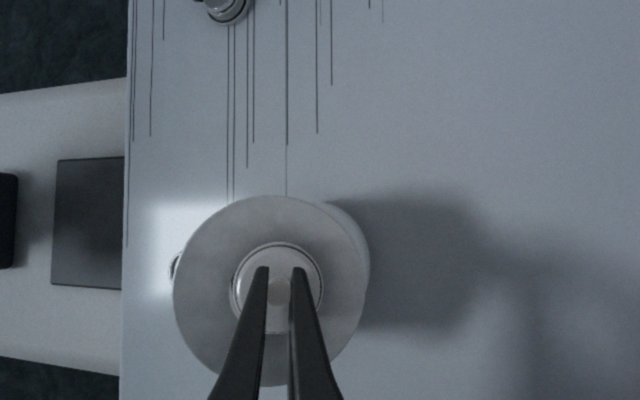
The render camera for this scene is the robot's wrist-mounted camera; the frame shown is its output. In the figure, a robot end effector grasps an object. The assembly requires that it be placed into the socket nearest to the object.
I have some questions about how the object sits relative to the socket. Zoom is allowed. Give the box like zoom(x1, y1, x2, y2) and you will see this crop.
zoom(180, 210, 370, 400)
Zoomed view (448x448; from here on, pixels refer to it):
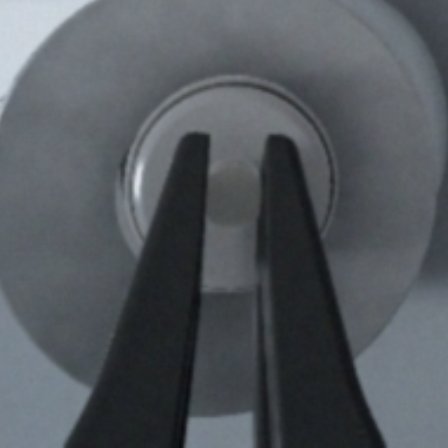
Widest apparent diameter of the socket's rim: 203 px
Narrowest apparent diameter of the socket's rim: 194 px
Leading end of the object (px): [232, 178]
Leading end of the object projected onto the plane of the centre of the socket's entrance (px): [228, 166]
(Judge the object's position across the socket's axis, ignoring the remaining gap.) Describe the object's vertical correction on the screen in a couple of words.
Move it down
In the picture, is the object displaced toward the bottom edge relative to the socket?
No
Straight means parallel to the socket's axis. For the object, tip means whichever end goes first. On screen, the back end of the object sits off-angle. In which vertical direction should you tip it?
Down
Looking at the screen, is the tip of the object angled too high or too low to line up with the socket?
Too low
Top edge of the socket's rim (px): [217, 94]
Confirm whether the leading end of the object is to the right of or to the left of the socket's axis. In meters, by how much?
0.002 m right
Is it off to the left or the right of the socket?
right
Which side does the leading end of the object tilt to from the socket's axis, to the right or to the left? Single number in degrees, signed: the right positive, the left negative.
+3
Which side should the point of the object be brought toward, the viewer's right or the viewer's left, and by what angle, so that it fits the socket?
The viewer's left, 3°
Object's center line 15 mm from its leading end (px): [233, 195]
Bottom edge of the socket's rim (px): [217, 292]
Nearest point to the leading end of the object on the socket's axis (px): [219, 206]
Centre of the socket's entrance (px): [217, 193]
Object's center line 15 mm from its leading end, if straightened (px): [239, 206]
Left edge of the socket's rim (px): [115, 197]
